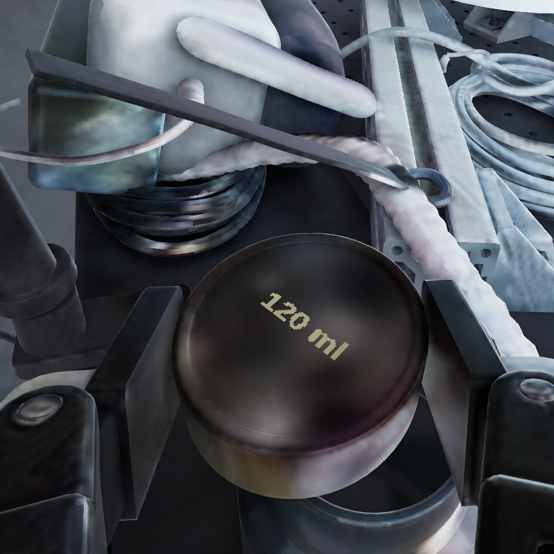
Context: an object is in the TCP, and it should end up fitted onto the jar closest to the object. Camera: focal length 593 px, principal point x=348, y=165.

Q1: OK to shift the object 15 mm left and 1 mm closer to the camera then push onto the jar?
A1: Not yet. That move goes the wrong way. Swing the object's upper end 6 degrees farther from the camera, pivoting on its bottom. Shift the object 15 mm right and 1 mm closer to the camera. Then guide it straight on.
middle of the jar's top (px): x=372, y=409
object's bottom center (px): x=304, y=372
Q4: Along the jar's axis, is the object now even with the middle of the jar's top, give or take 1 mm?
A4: no
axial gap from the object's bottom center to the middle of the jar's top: 9 mm
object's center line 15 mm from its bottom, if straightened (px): x=304, y=322
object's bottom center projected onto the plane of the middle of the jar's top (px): x=303, y=400
